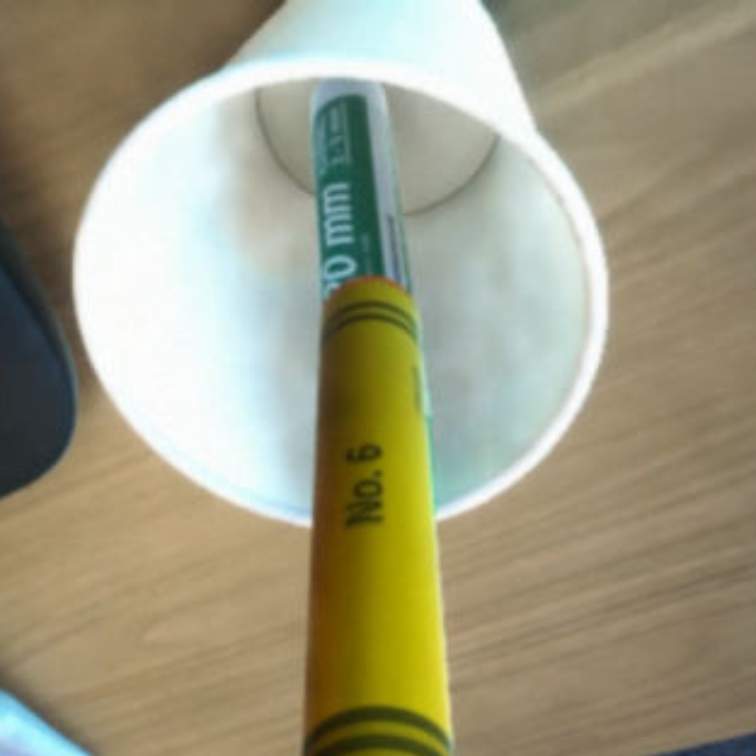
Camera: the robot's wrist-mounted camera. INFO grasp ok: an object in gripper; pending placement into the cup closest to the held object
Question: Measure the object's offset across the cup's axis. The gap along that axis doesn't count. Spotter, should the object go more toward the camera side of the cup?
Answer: No
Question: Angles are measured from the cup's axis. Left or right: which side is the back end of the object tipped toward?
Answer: Right
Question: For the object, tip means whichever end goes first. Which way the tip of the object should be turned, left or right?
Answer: It should be turned to the right.
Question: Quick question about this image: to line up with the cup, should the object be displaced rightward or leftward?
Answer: It should be displaced leftward.
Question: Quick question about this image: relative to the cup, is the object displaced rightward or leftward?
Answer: It's displaced rightward.
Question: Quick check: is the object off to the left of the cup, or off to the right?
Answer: It's off to the right.
